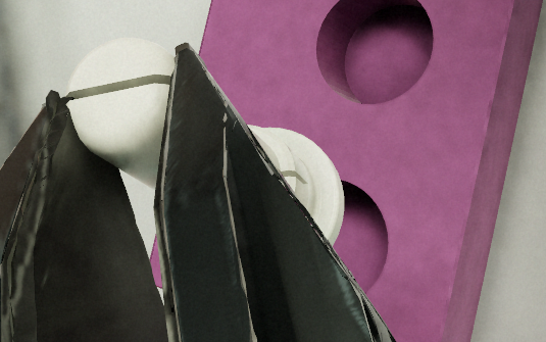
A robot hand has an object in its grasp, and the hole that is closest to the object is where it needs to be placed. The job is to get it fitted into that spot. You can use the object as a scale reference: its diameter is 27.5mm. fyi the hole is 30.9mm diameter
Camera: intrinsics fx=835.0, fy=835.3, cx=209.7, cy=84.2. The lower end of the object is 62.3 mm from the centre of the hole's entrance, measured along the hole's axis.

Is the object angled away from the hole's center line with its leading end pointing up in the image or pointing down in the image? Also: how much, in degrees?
12 degrees down
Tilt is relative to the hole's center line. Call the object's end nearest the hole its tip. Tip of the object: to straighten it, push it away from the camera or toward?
Toward
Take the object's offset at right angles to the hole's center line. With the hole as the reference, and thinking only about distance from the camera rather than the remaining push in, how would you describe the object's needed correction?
Further from the camera
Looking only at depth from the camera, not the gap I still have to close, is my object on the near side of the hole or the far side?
It's on the near side.
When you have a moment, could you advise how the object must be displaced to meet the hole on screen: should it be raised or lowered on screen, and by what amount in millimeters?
Lowered, 5.6 mm
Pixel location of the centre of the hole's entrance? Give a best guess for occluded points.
(328, 240)
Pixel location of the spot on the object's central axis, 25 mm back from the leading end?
(217, 168)
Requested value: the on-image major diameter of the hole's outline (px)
126
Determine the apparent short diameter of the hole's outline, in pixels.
114
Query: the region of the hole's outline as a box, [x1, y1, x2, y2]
[273, 178, 388, 304]
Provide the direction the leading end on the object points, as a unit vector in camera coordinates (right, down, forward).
[0.39, 0.38, 0.84]
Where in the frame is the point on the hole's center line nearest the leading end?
(197, 235)
